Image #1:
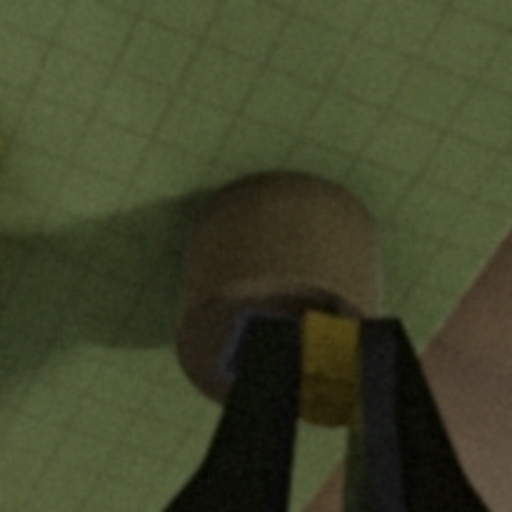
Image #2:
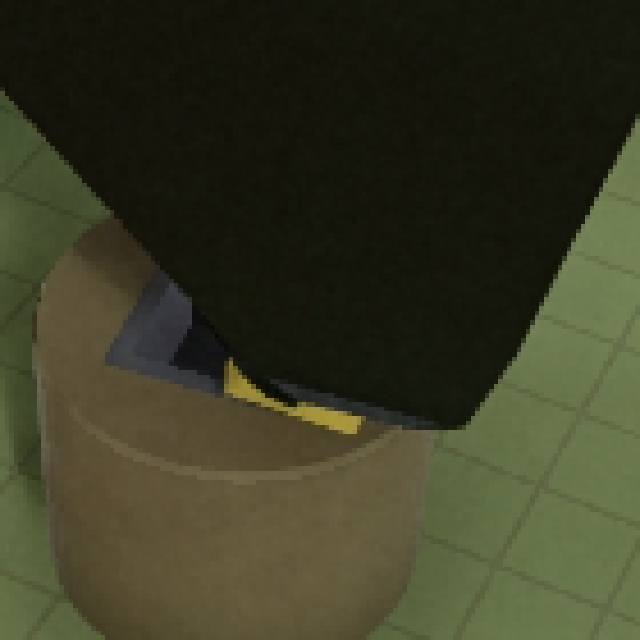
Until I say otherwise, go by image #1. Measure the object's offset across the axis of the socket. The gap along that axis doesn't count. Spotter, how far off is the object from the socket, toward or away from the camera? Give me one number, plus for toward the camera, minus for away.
+4.6 mm

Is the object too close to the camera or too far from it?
Too close

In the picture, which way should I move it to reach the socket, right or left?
left

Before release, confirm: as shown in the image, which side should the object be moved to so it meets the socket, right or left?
Left

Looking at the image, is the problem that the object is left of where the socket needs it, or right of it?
It's right of it.
